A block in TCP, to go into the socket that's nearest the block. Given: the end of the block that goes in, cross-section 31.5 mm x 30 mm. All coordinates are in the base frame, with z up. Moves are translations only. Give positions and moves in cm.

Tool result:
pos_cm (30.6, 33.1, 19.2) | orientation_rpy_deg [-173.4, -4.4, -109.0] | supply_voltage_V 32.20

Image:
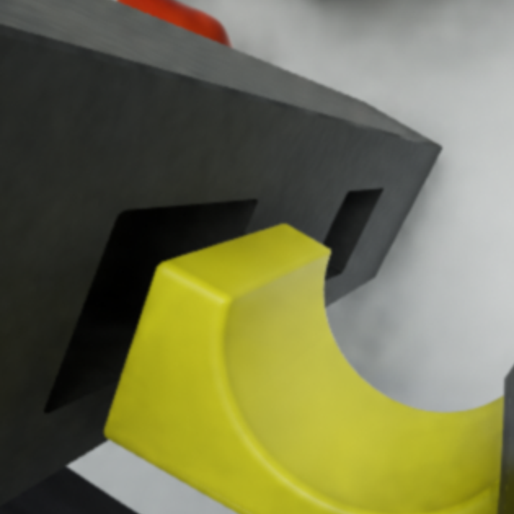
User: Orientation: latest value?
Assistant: [-173.4, -4.4, -109.0]
